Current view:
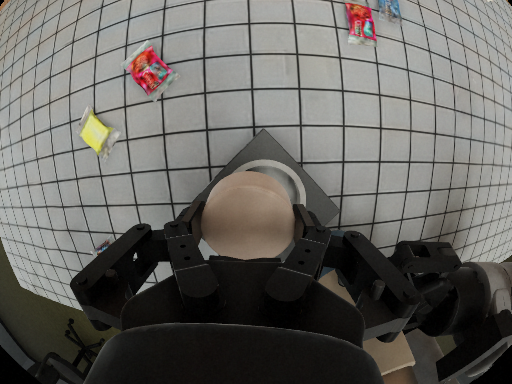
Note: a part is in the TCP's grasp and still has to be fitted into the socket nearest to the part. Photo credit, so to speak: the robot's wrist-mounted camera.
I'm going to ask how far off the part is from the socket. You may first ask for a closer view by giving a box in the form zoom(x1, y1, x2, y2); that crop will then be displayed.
zoom(150, 80, 360, 290)
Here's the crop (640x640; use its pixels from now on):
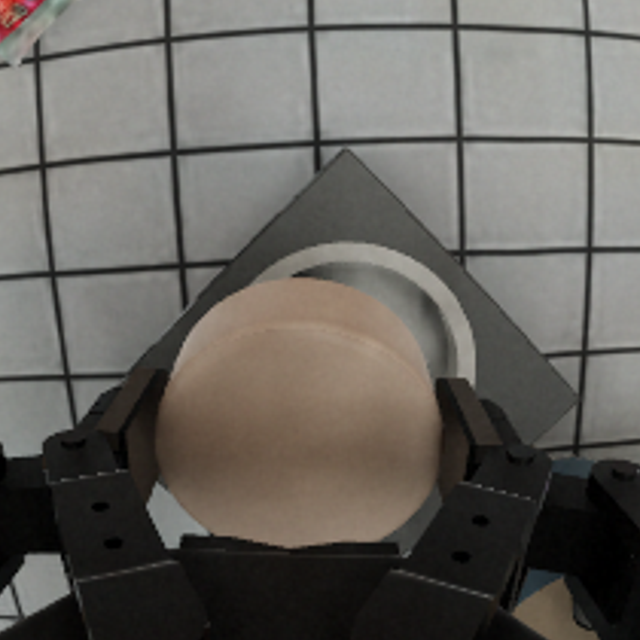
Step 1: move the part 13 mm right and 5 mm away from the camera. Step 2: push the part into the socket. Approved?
No. Swing the part's back end 11° toward the camera, pivoting on its leading end. Then make that move, and guide it straight in.
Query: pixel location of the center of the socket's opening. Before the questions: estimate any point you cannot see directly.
(347, 373)
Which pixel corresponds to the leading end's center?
(301, 397)
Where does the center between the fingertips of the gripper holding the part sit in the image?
(300, 412)
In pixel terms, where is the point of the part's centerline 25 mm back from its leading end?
(298, 457)
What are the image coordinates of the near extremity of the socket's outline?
(342, 261)
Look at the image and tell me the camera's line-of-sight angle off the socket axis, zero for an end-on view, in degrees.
19°
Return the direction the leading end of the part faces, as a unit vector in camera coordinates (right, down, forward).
[0.00, -0.45, 0.89]
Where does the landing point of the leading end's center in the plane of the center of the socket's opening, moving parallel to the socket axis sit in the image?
(303, 360)
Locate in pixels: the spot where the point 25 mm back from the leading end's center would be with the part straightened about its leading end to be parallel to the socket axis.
(299, 438)
